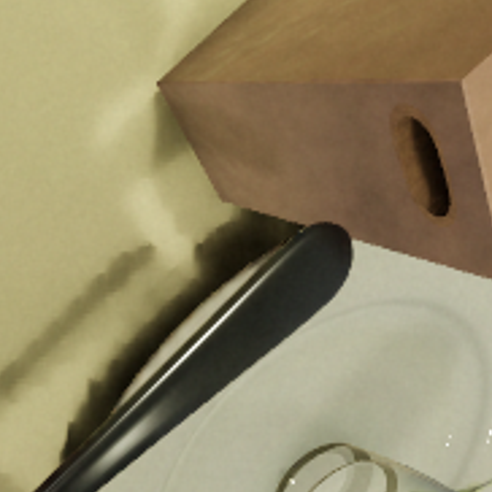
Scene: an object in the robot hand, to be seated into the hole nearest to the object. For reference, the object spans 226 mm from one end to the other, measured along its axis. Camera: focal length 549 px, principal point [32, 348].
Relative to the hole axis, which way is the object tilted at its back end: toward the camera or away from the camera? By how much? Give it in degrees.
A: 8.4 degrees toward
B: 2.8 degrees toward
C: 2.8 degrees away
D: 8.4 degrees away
B
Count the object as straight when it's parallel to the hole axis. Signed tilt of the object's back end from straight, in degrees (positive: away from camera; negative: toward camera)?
-2.8°
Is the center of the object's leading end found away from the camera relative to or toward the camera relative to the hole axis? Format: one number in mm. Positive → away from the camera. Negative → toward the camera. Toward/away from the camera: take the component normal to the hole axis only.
12.9
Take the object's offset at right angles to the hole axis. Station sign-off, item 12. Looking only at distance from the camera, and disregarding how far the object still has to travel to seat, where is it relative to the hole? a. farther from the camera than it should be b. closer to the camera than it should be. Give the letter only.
a
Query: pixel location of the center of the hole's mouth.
[423, 169]
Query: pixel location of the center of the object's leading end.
[349, 236]
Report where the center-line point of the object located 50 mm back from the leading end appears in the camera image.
[178, 391]
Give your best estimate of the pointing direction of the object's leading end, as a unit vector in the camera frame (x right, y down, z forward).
[0.74, -0.67, 0.00]
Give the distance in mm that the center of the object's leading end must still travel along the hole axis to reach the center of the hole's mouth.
12.6 mm
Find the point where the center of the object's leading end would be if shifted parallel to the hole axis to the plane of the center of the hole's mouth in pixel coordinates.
[394, 197]
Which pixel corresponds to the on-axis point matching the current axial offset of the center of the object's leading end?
[372, 214]
